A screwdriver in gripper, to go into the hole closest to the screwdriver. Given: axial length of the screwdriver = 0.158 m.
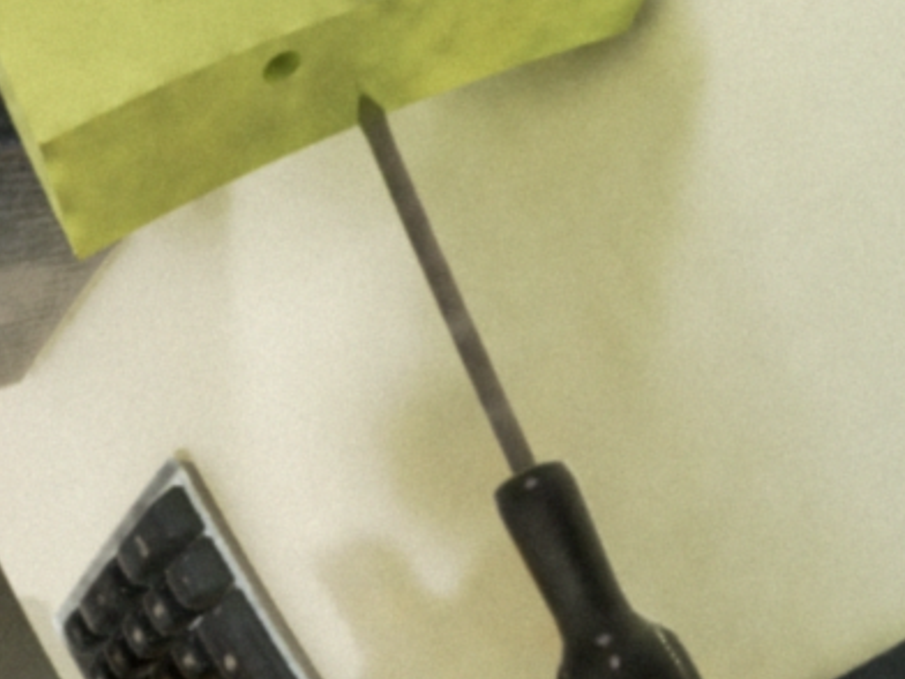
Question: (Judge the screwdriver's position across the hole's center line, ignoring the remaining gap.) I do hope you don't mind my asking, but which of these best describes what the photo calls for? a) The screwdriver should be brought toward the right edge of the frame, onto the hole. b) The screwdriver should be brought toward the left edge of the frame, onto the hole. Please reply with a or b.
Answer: b
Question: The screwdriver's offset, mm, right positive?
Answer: 7.3 mm
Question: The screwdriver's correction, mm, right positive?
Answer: -7.3 mm
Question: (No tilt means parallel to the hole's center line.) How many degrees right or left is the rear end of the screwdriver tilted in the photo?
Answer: 11° left.
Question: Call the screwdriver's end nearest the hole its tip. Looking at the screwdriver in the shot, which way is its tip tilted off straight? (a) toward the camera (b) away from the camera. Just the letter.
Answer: a
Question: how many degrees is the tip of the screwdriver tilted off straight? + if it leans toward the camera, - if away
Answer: +6°
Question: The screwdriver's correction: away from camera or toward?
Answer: Toward the camera.
